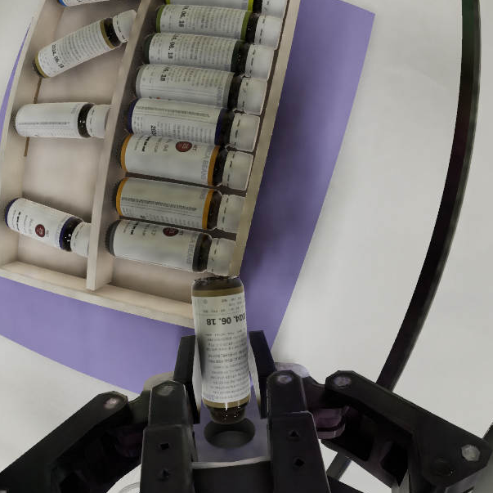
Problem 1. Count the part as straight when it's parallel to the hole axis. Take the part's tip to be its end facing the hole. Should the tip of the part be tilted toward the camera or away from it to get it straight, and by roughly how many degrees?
Away from the camera, 9.5°

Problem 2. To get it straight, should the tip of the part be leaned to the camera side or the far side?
Lean it 9.5° to the far side.

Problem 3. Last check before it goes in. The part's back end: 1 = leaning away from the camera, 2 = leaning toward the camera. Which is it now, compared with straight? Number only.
1

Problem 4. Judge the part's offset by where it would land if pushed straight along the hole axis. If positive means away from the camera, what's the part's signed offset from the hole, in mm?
-1.8 mm

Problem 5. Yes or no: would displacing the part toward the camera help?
No
